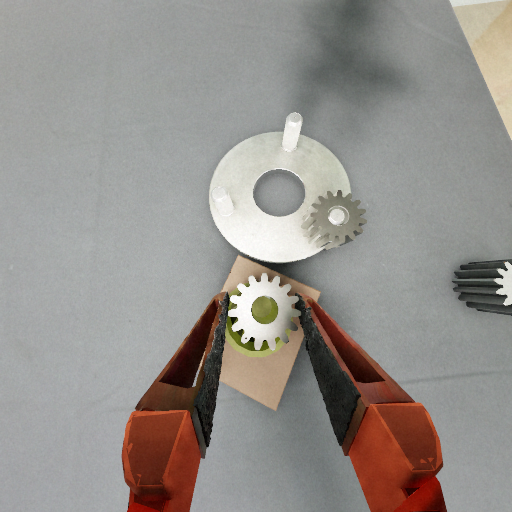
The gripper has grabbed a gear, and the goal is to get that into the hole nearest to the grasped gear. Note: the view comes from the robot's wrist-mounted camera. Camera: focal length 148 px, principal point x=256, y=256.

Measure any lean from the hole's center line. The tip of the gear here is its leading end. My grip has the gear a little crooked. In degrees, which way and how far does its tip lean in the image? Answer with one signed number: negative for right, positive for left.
4°
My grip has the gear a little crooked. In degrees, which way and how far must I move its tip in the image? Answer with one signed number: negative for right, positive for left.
-4°
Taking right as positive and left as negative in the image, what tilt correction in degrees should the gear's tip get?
4°
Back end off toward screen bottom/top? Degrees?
Toward screen top, 6°
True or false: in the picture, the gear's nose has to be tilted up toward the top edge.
True
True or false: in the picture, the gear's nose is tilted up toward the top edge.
False
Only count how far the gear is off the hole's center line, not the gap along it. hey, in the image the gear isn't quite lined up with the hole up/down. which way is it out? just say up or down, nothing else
up
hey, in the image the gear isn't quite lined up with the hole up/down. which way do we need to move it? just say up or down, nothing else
down
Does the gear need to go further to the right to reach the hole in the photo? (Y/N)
N
